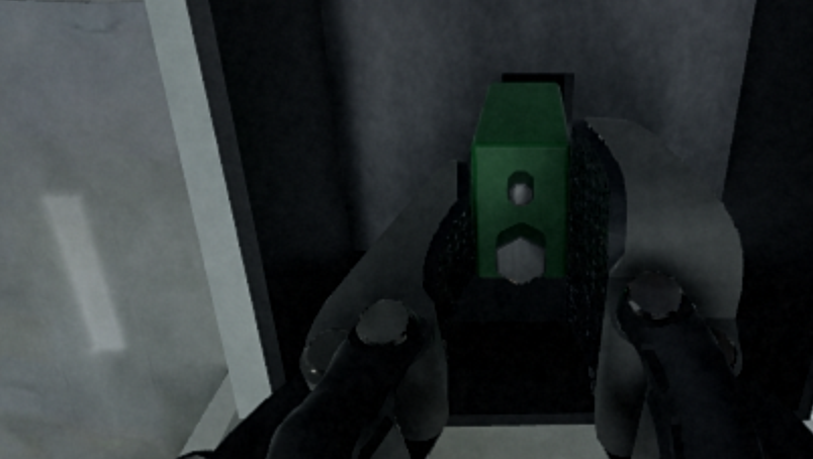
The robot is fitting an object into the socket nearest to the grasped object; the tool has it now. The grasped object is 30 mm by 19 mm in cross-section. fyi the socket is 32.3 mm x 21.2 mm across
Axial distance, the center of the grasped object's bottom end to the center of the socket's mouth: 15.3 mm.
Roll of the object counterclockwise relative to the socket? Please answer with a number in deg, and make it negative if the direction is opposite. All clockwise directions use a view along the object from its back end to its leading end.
1
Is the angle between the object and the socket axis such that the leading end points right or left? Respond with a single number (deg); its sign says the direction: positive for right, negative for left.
3
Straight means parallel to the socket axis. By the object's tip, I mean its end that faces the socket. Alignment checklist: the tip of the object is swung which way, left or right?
right
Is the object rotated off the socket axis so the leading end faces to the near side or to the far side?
far side
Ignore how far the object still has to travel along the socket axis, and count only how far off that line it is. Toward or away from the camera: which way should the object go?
Away from the camera
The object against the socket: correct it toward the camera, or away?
away
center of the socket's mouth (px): [536, 125]
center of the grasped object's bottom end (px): [524, 135]
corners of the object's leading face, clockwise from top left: [488, 81], [559, 81], [557, 185], [490, 185]
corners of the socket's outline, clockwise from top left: [501, 72], [574, 72], [569, 174], [501, 175]
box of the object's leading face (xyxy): [488, 81, 559, 185]
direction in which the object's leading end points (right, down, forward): [0.02, -0.40, 0.92]
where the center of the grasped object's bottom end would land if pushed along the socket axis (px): [521, 117]
